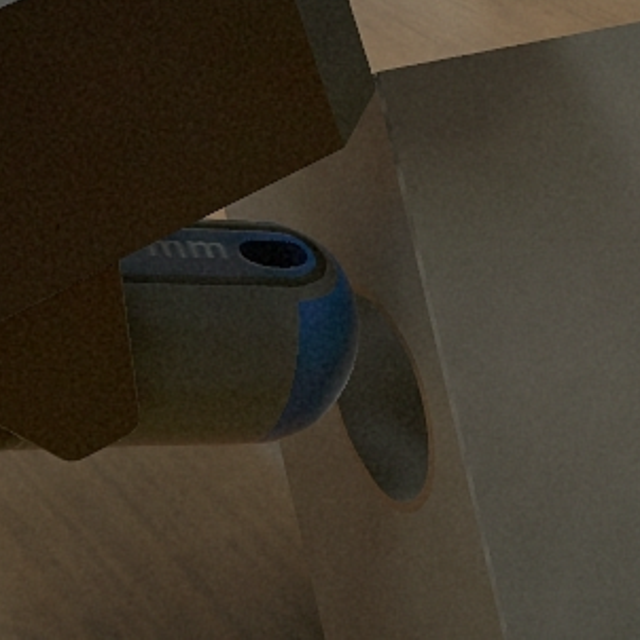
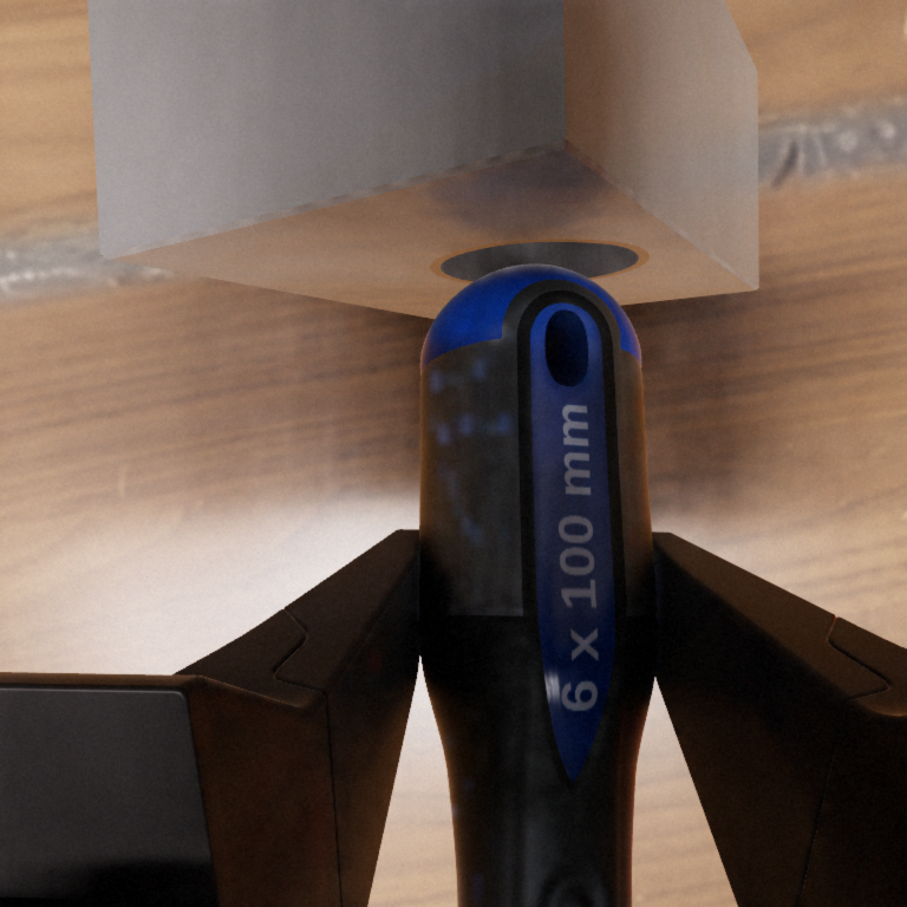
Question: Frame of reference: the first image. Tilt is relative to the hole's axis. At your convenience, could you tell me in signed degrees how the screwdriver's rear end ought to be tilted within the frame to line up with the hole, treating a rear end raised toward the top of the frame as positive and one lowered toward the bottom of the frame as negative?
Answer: -14°

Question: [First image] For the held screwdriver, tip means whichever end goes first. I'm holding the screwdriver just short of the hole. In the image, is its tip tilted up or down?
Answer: Down

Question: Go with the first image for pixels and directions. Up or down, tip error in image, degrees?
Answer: Down 14°

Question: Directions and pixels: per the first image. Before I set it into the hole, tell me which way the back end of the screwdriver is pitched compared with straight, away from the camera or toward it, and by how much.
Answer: Toward the camera by 9°

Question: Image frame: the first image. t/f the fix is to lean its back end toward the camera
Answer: false

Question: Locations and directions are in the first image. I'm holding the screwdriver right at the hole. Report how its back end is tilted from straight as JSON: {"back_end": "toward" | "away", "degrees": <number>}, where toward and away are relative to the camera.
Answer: {"back_end": "toward", "degrees": 9}

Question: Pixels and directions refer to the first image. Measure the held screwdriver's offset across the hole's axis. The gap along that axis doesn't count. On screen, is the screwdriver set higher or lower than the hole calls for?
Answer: higher

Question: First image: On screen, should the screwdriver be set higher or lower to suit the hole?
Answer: lower

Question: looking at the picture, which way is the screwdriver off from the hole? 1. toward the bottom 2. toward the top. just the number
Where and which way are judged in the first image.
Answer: 2

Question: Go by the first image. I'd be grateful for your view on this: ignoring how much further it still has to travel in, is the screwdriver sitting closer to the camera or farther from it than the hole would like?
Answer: closer
